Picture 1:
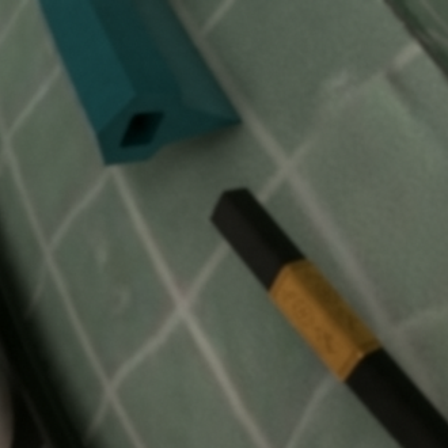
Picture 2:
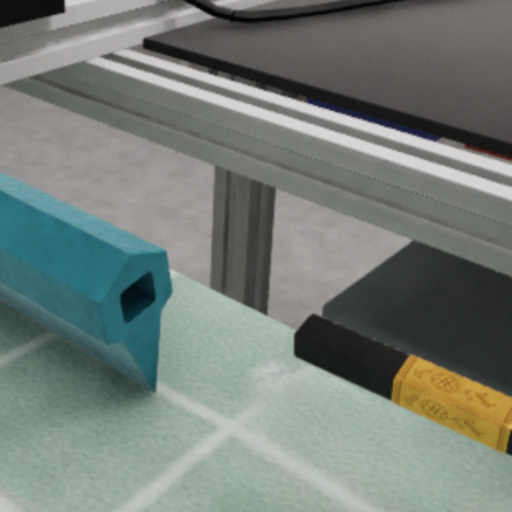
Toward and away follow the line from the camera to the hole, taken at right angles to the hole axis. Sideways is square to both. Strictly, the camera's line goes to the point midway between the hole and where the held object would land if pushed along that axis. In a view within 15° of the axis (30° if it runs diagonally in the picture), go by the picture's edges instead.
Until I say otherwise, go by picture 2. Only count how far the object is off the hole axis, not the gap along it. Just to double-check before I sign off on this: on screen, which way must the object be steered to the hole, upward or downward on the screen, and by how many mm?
Downward, 7.0 mm

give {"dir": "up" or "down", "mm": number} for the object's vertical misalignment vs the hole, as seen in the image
{"dir": "up", "mm": 7.0}

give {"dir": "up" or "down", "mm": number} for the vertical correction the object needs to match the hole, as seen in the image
{"dir": "down", "mm": 7.0}

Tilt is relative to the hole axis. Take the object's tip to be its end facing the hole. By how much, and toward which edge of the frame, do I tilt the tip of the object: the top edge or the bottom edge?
2° toward the top edge

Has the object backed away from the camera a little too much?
Yes

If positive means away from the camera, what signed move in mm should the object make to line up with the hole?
-5.7 mm

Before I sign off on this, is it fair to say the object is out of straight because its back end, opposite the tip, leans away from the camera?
Yes
